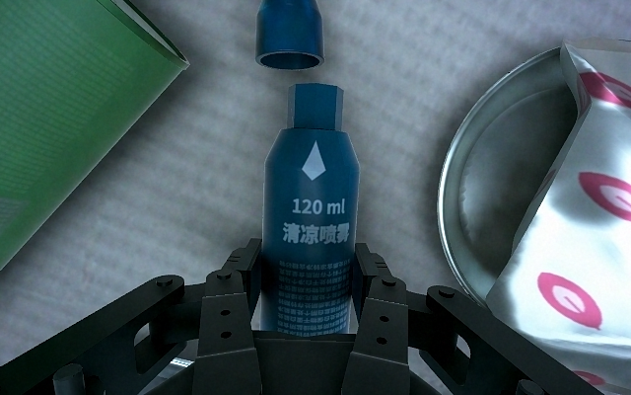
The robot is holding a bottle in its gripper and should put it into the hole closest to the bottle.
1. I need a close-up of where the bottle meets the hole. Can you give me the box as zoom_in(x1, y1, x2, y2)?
zoom_in(180, 0, 450, 270)
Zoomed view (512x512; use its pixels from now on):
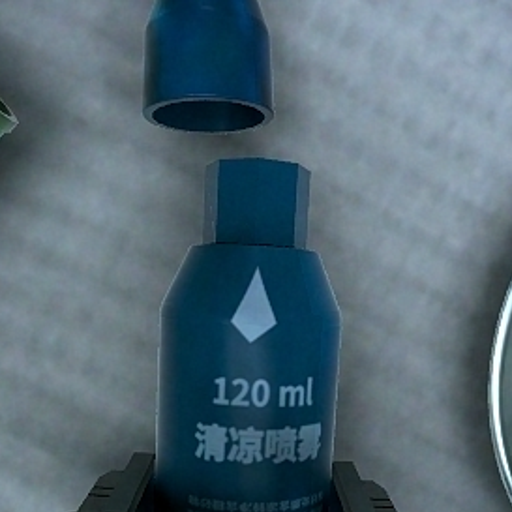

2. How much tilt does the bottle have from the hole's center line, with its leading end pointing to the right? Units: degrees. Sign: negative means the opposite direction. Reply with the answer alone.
3.1

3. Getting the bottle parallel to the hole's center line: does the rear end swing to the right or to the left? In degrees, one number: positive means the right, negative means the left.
3.1

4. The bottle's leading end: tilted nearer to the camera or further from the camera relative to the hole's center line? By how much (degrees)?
0.4 degrees nearer

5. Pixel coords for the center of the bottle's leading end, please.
(258, 168)

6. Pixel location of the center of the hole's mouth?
(208, 117)

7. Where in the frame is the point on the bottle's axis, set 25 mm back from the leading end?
(252, 281)

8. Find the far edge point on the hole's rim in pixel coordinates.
(211, 132)

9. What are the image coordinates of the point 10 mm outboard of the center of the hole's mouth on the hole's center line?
(209, 164)

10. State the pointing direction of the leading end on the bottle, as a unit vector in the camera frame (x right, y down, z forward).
[0.05, -0.99, -0.14]

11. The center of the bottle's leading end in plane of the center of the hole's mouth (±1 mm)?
no

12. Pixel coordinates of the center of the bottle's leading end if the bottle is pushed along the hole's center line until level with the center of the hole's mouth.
(258, 117)
